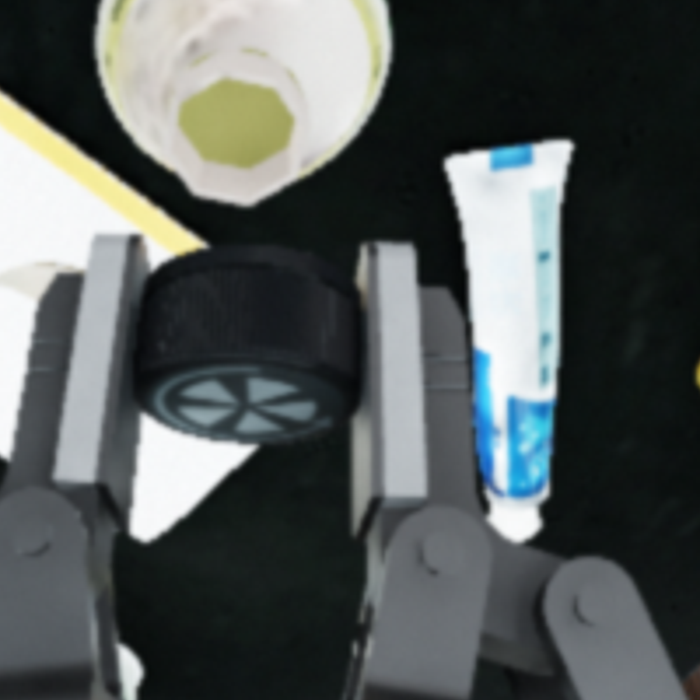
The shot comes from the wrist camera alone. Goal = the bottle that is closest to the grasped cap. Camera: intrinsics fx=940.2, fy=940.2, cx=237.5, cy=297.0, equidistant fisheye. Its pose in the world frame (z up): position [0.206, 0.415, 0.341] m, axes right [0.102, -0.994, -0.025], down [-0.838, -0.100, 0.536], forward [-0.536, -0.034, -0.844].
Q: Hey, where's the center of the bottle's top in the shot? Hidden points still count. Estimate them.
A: (235, 139)
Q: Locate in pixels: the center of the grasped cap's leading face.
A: (251, 302)
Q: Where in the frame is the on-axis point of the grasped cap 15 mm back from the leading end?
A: (246, 399)
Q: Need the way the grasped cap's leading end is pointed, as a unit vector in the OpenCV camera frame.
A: [0.05, -0.87, 0.49]
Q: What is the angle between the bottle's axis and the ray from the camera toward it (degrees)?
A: 22.9°
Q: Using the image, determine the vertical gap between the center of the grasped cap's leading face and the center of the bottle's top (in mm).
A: 36 mm
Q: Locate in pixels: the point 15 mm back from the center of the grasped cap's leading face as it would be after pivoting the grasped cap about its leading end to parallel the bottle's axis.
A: (249, 365)
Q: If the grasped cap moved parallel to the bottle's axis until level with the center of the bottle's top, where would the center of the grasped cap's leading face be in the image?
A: (254, 190)
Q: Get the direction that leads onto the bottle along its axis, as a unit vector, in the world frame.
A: [0.00, 0.00, -1.00]
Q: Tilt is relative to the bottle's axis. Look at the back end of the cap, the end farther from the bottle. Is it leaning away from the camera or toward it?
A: Away
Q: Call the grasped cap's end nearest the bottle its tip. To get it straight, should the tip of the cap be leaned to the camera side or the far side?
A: Lean it 27.9° to the far side.
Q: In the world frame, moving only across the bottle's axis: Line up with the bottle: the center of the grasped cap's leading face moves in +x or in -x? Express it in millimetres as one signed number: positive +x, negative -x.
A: 9
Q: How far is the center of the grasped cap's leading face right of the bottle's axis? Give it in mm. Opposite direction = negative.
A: 4
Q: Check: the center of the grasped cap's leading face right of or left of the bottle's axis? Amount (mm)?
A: right, 4 mm
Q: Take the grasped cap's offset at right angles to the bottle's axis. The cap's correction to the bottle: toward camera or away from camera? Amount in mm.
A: Toward camera, 10 mm.
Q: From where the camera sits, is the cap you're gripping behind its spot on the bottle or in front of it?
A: Behind
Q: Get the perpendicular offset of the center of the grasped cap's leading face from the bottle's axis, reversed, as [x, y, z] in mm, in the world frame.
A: [9.4, 4.2, 0.0]
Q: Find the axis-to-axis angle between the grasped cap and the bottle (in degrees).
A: 27.9°
